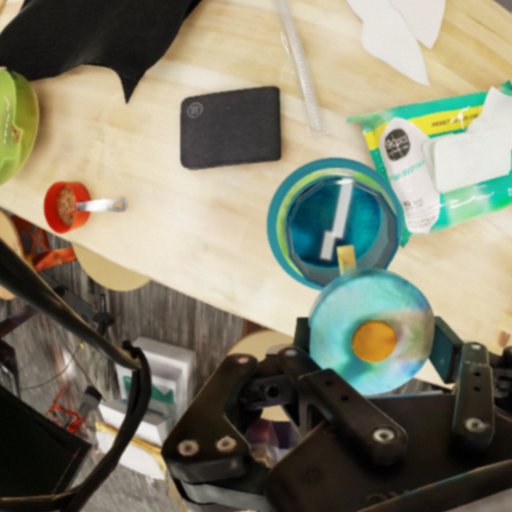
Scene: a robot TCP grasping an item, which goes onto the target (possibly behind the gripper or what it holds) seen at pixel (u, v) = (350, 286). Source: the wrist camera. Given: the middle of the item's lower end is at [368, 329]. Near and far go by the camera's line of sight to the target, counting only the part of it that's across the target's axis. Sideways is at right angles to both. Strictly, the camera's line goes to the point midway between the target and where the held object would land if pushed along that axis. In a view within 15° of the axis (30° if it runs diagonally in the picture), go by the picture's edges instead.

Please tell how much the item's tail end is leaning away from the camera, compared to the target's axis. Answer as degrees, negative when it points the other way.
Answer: -7
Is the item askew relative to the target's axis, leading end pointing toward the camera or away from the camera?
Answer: away
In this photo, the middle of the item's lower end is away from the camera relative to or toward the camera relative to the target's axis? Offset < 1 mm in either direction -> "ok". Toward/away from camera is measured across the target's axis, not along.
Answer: away
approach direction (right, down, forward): [-0.02, -0.34, 0.94]
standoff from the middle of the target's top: 6 mm
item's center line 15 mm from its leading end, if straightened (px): [374, 342]
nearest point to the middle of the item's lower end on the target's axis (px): [352, 290]
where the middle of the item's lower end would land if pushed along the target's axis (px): [366, 323]
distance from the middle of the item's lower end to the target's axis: 25 mm
